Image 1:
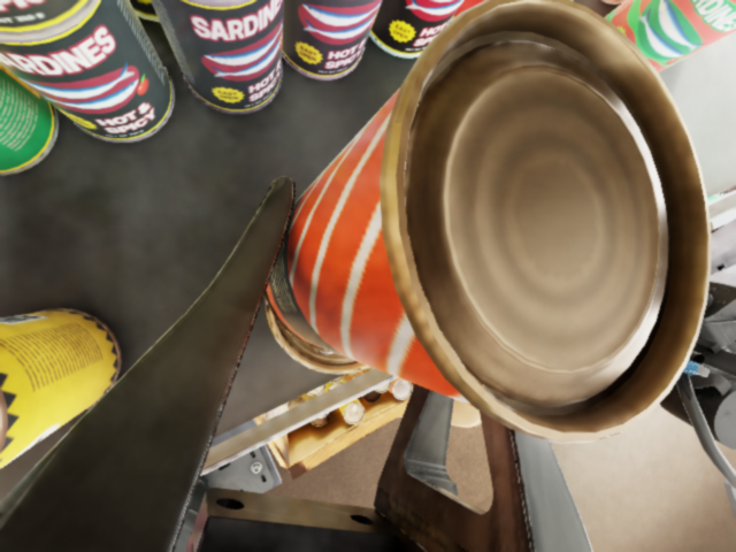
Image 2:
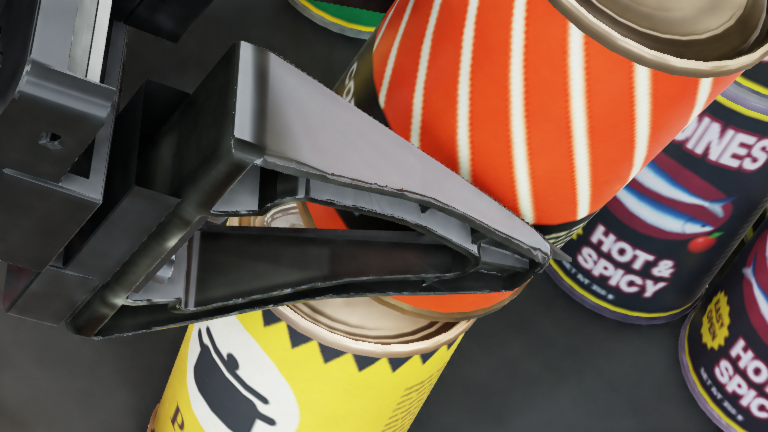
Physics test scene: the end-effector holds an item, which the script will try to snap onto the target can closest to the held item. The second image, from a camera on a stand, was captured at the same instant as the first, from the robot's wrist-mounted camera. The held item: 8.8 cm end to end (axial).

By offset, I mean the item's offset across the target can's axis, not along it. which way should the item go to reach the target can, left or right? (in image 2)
left

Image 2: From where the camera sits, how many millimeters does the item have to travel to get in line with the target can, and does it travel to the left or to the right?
6 mm, to the left

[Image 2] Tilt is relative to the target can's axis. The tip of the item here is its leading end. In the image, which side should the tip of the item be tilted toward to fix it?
Right

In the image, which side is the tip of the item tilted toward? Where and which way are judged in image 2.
Left

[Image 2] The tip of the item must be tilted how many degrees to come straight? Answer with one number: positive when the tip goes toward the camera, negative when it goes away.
+5°

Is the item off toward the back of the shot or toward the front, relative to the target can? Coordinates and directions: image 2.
Toward the back

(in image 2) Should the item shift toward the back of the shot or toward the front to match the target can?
Toward the front

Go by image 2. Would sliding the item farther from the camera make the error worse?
Yes
